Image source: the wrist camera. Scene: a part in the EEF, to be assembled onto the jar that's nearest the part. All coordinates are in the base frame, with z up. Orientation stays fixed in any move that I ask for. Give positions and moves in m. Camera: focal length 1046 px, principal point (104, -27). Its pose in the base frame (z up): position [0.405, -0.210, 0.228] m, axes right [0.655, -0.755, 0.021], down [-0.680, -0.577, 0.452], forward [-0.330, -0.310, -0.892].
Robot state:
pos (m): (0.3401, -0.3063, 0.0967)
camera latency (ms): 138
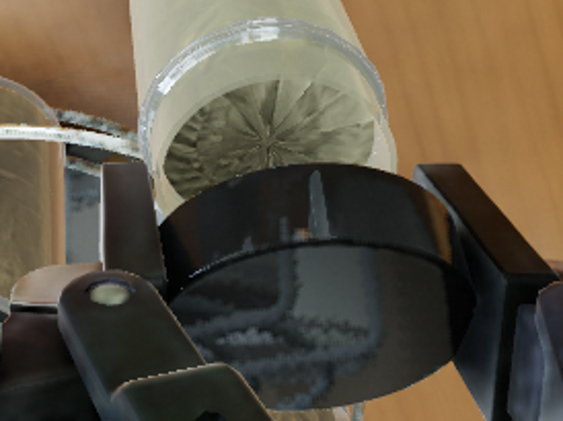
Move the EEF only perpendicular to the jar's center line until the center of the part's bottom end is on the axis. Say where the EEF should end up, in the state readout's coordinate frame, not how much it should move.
(0.3388, -0.3081, 0.0967)
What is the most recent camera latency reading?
138 ms
